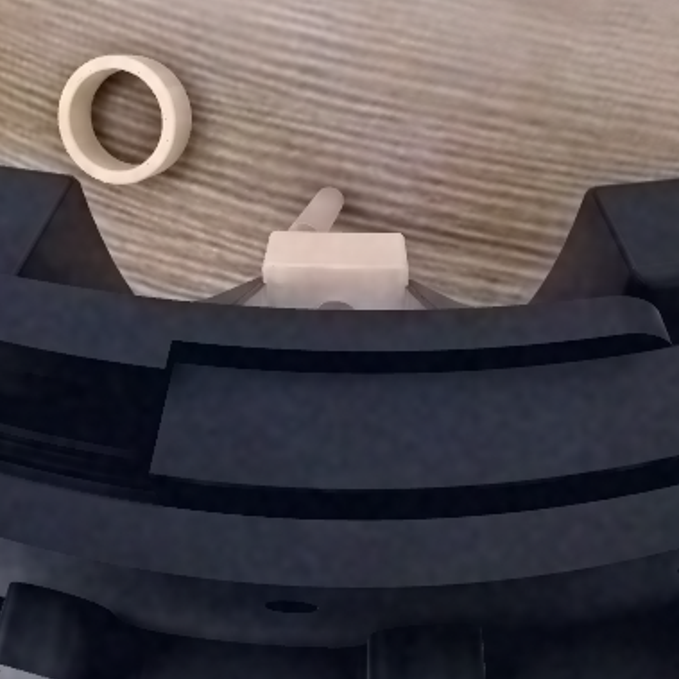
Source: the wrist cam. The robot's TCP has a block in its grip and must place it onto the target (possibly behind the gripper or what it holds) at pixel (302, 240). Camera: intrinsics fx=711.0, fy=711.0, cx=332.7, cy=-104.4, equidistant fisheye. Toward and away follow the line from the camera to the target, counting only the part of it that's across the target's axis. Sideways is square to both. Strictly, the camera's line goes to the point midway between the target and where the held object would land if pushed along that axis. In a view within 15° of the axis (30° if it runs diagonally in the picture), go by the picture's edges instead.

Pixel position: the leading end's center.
(336, 284)
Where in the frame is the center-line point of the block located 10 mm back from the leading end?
(335, 307)
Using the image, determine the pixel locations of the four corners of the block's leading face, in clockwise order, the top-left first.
(269, 229), (404, 232), (399, 332), (272, 329)
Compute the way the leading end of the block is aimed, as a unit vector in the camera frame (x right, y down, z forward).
[0.03, -0.02, 1.00]
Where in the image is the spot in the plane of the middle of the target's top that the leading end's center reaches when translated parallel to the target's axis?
(340, 275)
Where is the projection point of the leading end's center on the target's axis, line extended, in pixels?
(297, 247)
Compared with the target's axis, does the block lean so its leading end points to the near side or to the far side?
near side
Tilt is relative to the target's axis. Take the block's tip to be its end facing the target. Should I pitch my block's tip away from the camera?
Yes.
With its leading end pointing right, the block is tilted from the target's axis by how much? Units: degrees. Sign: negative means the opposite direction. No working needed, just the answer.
-11
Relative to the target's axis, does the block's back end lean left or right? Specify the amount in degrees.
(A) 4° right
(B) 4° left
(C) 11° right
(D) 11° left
C
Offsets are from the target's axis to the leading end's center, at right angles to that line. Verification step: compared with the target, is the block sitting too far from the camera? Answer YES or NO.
YES
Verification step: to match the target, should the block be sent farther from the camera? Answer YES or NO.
NO
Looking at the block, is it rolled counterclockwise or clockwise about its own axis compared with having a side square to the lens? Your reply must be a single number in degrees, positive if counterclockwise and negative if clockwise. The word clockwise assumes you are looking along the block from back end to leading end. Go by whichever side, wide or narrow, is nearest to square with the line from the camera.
+2
